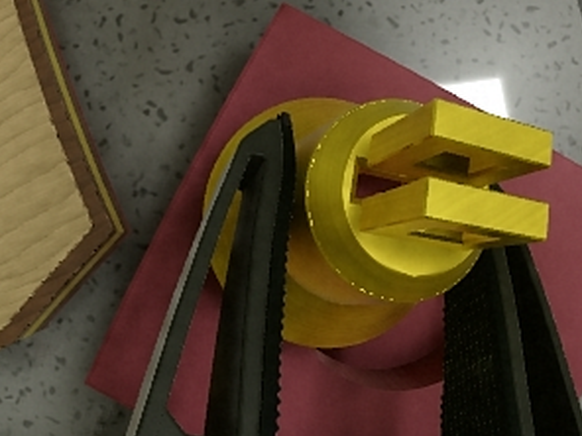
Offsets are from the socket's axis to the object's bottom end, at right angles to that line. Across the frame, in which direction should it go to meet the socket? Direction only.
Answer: right

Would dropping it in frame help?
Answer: Yes

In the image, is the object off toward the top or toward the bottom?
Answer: Top

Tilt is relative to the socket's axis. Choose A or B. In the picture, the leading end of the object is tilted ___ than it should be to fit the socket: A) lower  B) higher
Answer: A

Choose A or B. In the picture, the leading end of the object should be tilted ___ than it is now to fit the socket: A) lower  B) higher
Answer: B

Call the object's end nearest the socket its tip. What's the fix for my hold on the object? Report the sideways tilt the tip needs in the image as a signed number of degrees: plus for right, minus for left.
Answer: 11°
